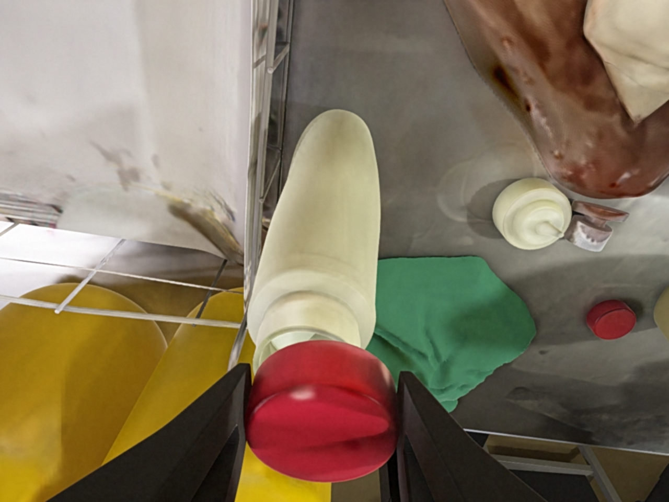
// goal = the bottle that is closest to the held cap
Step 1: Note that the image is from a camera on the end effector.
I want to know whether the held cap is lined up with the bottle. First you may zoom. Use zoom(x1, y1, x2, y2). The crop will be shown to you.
zoom(160, 250, 410, 500)
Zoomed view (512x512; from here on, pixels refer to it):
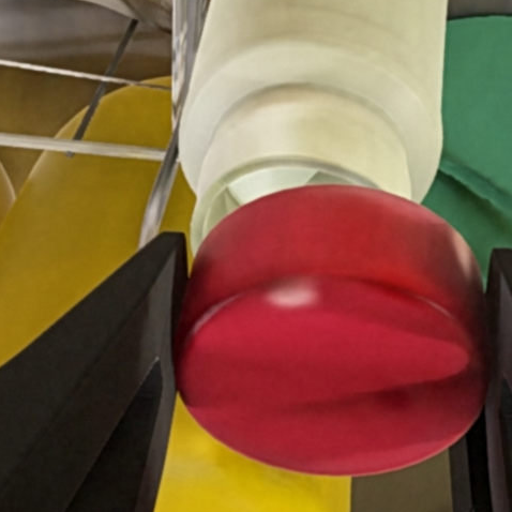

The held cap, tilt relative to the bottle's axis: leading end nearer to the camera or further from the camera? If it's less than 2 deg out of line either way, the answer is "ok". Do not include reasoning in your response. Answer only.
ok

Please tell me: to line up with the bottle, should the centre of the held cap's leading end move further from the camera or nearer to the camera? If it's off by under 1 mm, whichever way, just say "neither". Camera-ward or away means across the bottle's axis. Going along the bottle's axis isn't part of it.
Further

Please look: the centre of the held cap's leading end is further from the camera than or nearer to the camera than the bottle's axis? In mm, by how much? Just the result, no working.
6.4 mm nearer
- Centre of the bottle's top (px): (298, 243)
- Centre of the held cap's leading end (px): (336, 294)
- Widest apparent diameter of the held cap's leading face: 293 px
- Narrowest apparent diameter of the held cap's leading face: 204 px
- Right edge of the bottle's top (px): (408, 253)
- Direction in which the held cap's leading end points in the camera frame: [0.03, -0.50, 0.87]
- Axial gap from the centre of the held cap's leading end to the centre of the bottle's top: 14.7 mm
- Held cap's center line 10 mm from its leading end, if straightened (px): (332, 359)
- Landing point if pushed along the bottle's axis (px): (341, 215)
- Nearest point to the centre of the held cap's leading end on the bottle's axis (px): (288, 323)
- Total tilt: 1 deg
